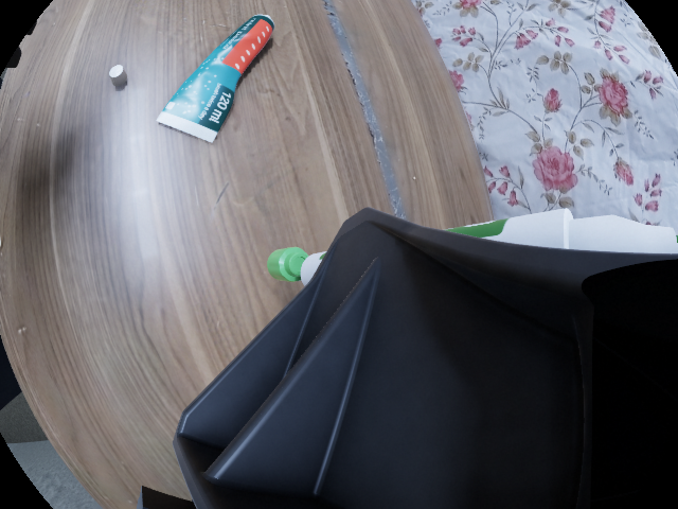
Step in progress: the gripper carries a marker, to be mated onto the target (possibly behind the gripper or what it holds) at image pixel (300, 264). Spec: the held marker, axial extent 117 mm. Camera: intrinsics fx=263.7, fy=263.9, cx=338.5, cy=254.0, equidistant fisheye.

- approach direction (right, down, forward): [-0.50, 0.05, 0.86]
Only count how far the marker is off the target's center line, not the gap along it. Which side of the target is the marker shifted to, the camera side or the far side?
The far side, 3.9 mm.
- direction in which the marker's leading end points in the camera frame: [-0.51, 0.07, 0.85]
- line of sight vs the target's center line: 21.7 degrees
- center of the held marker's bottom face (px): (318, 273)
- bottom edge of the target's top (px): (300, 276)
